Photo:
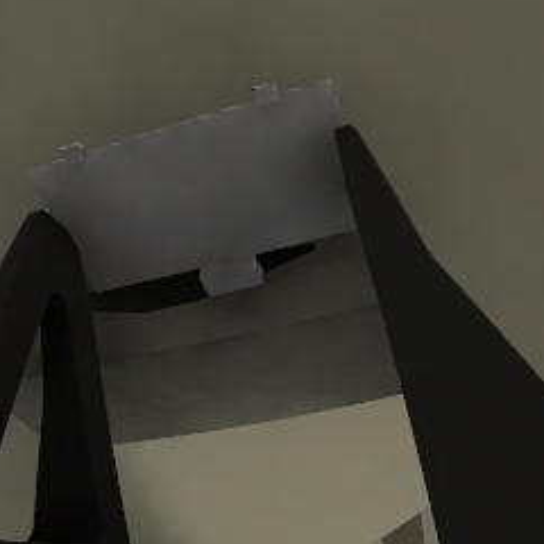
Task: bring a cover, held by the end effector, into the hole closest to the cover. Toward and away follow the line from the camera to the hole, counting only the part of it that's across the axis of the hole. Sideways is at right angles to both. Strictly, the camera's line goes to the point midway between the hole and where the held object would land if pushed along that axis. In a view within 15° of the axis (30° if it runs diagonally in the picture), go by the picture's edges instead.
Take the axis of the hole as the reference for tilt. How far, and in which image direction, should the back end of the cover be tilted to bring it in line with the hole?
4° to the left
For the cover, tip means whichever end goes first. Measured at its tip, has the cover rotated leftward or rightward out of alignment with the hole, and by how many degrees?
Leftward, 4°
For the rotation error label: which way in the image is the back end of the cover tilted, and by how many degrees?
Right, 4°
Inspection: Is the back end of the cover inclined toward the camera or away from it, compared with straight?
The back end is inclined 9° away from the camera.
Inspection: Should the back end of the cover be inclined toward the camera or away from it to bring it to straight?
The back end should be inclined 9° toward the camera.
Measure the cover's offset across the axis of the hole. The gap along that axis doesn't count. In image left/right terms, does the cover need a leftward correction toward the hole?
Yes
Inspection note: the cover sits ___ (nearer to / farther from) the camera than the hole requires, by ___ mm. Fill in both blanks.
Nearer to, 13 mm
